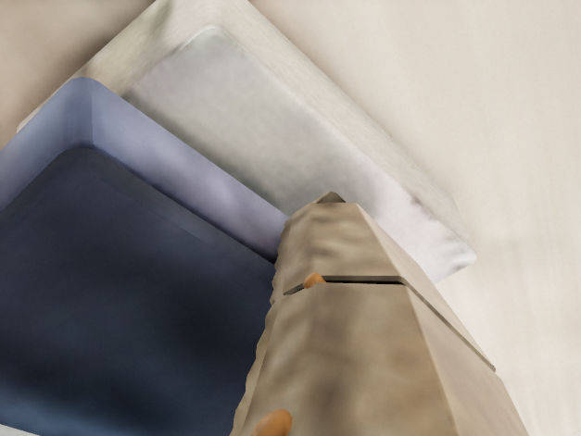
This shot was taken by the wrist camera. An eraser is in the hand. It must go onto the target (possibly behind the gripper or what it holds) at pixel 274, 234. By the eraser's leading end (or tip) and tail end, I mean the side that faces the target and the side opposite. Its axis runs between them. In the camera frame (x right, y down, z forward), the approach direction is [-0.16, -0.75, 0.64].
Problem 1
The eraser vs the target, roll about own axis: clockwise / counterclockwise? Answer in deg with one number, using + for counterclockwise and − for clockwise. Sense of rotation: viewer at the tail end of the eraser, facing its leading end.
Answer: 1
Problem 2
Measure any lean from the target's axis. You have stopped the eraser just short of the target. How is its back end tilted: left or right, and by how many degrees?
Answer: Right, 4°
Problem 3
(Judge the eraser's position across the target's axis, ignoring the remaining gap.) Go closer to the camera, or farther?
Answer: Closer.
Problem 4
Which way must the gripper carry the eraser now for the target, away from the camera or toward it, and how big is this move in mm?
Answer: Toward the camera, 9.1 mm.
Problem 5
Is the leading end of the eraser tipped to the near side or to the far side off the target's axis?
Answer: far side
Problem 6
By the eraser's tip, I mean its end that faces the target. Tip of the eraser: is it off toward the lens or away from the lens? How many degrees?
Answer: Away from the lens, 6°
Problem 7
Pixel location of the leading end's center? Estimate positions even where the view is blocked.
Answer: (220, 301)
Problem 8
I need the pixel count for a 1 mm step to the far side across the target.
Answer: 2.6
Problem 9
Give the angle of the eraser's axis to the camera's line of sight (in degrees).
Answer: 49°
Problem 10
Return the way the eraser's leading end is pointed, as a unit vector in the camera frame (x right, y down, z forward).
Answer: [-0.23, -0.67, 0.71]
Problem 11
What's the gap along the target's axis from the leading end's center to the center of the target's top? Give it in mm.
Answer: 10.8 mm
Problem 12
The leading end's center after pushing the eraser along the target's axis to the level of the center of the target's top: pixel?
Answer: (217, 266)
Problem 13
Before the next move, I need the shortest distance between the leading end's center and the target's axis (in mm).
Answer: 17.6 mm
